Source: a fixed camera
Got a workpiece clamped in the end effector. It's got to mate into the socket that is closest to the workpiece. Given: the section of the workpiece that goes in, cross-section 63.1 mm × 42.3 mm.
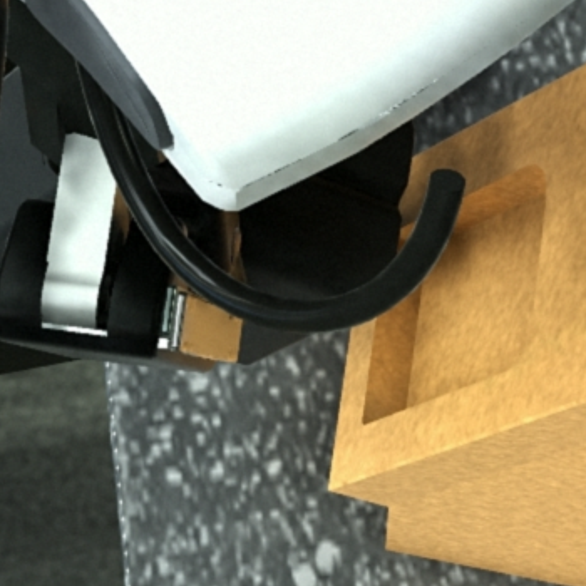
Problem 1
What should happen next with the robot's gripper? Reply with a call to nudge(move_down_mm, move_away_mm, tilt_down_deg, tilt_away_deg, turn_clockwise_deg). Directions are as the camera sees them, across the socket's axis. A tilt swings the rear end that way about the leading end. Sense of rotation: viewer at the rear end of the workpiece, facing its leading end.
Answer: nudge(2.9, -16.4, 1, -1, 0)
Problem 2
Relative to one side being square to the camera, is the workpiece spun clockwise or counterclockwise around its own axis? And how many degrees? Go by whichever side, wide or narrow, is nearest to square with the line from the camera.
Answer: counterclockwise, 22.8°
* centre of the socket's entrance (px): (452, 294)
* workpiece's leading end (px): (334, 241)
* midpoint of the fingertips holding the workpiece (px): (217, 207)
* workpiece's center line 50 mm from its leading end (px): (111, 164)
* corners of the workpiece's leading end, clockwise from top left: (282, 188), (424, 104), (393, 300), (250, 368)
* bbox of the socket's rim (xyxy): [360, 153, 551, 426]
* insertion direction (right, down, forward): [0.84, 0.27, 0.47]
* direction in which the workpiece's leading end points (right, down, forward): [0.84, 0.29, 0.45]
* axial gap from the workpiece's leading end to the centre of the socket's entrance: 21.4 mm
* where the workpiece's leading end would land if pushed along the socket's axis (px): (423, 270)
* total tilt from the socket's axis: 1.6°
